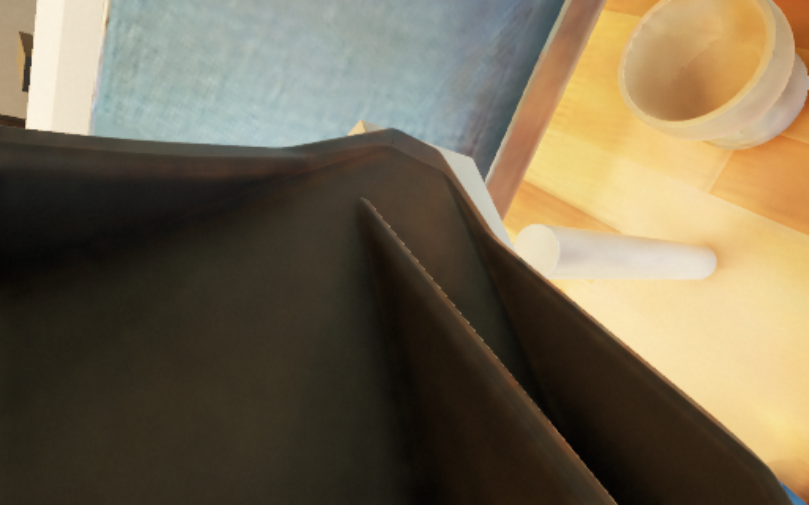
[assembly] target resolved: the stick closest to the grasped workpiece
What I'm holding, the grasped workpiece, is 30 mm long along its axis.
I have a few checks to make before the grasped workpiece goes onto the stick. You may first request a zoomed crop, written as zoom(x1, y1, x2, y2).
zoom(370, 100, 640, 370)
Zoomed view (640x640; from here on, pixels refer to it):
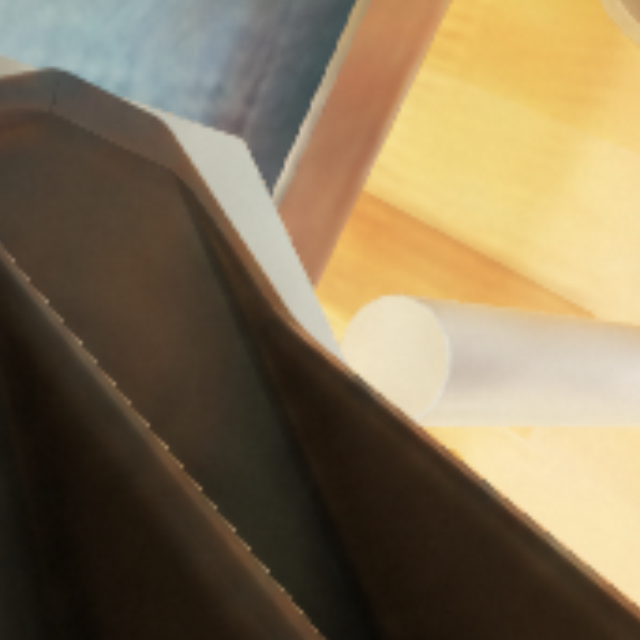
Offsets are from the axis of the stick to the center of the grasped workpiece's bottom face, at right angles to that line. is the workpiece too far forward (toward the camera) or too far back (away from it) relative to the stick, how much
too far forward, 3 mm
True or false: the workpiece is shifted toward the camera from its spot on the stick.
True
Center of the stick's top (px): (390, 359)
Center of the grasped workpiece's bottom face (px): (190, 350)
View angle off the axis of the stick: 34.4°
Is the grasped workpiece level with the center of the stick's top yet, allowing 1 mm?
No
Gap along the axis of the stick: 36 mm
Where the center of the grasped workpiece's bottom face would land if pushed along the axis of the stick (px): (413, 364)
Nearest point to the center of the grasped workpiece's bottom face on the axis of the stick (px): (167, 344)
